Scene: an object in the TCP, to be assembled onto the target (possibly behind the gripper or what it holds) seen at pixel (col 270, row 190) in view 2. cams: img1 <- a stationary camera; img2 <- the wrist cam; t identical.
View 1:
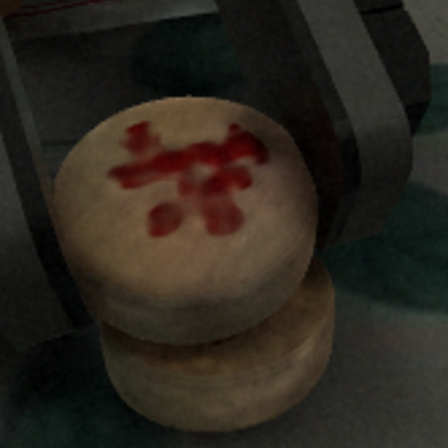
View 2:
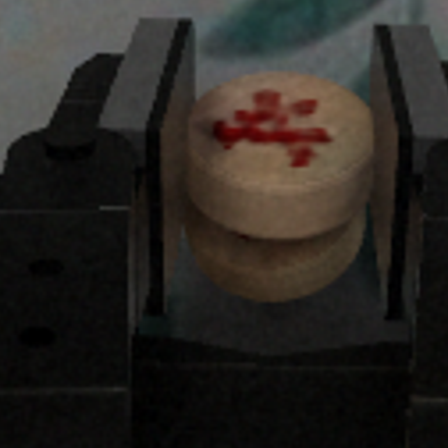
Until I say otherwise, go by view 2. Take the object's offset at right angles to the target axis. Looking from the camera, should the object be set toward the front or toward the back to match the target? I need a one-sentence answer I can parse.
It should be set toward the back.
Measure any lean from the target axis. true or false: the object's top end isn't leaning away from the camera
false
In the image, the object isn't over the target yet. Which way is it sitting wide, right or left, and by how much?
Right, 1.4 mm
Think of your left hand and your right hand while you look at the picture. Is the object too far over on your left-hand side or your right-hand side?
It's too far over on the right-hand side.
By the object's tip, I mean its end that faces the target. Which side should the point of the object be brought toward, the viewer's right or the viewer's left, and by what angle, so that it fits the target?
The viewer's right, 8°
